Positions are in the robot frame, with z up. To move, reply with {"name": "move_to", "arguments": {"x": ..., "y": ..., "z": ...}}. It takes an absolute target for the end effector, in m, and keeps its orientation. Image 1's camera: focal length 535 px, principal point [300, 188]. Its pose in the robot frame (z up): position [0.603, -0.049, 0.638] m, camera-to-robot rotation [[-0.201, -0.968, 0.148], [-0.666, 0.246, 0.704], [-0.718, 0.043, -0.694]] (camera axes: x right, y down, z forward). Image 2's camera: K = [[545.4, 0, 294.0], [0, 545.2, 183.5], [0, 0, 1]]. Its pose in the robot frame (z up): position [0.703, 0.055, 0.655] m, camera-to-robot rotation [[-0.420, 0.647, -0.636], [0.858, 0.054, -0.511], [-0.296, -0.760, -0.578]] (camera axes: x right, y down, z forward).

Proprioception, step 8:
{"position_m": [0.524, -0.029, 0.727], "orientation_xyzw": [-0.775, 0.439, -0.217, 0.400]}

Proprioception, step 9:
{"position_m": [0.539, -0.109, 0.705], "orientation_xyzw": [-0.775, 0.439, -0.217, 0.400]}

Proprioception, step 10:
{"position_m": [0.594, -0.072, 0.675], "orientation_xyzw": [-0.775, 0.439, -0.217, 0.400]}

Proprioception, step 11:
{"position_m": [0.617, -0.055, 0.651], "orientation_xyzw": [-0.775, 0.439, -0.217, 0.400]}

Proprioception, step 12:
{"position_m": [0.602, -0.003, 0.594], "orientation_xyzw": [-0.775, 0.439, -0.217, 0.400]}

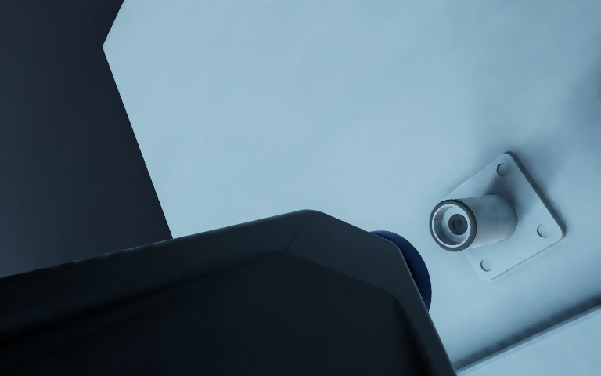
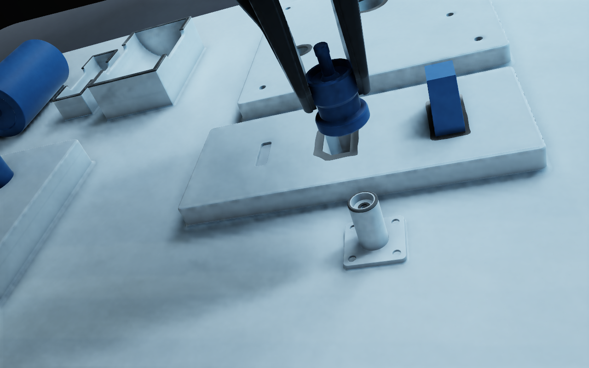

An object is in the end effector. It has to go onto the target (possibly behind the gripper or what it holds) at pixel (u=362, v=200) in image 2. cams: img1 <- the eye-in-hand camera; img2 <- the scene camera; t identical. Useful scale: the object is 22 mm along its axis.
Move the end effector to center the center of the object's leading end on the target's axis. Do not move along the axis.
{"name": "move_to", "arguments": {"x": 0.608, "y": -0.001, "z": 0.594}}
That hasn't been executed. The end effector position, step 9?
[0.539, -0.109, 0.705]
